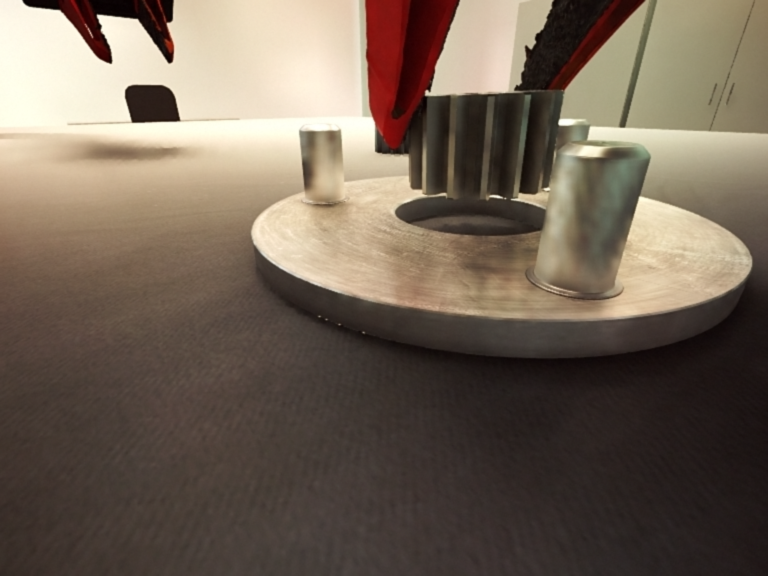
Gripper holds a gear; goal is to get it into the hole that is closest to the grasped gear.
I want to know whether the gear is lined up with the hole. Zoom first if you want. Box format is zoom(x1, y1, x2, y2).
zoom(320, 10, 620, 310)
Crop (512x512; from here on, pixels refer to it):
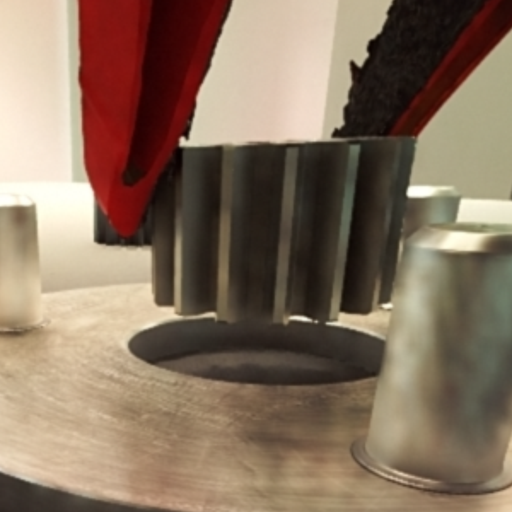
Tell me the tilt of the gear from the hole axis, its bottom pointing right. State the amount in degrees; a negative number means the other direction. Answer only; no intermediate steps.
1
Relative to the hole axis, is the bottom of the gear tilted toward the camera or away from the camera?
away
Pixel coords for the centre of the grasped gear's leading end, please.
(266, 296)
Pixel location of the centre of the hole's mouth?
(260, 342)
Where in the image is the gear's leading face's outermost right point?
(389, 297)
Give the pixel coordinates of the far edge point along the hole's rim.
(262, 314)
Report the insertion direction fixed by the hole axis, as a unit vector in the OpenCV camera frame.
[0.01, 0.90, 0.44]
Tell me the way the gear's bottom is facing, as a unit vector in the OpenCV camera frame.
[0.04, 0.89, 0.46]
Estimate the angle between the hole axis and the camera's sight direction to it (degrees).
76
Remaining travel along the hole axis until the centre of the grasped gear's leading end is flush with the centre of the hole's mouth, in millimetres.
8.7 mm
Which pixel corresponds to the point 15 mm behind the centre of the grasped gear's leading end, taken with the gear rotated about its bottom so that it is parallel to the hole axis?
(274, 208)
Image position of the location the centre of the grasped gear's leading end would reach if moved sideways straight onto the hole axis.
(264, 296)
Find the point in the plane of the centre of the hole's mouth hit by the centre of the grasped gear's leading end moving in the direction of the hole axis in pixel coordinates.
(261, 342)
